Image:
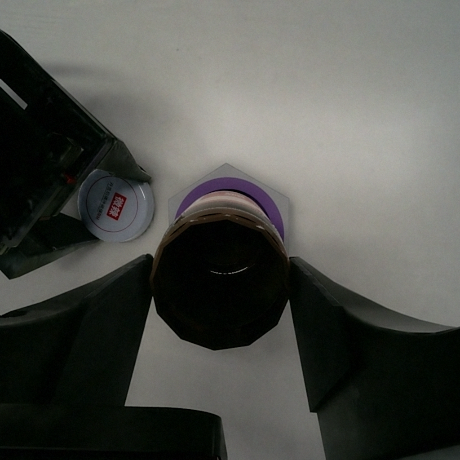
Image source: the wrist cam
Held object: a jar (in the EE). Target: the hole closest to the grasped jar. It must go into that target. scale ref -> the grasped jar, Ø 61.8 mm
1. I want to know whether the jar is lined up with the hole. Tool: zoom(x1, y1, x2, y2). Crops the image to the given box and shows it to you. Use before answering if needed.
zoom(120, 90, 350, 320)
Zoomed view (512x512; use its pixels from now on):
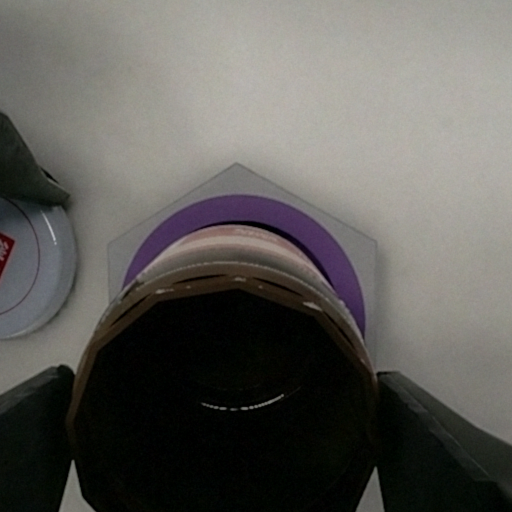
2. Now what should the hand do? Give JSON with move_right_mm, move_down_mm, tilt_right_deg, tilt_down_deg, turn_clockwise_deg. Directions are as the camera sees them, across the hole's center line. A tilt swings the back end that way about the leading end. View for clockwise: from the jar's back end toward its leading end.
{"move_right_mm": -0.6, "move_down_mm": 0.4, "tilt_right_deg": -11, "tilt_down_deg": -5, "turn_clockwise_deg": 0}
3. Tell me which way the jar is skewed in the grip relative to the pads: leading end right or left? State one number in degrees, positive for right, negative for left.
-1
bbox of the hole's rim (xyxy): [141, 219, 339, 420]
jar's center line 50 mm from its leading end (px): (229, 367)
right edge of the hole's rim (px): (339, 323)
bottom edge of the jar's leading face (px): (232, 414)
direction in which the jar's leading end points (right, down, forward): [0.00, -0.19, 0.98]
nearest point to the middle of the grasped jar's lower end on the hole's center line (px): (230, 325)
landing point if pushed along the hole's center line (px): (239, 320)
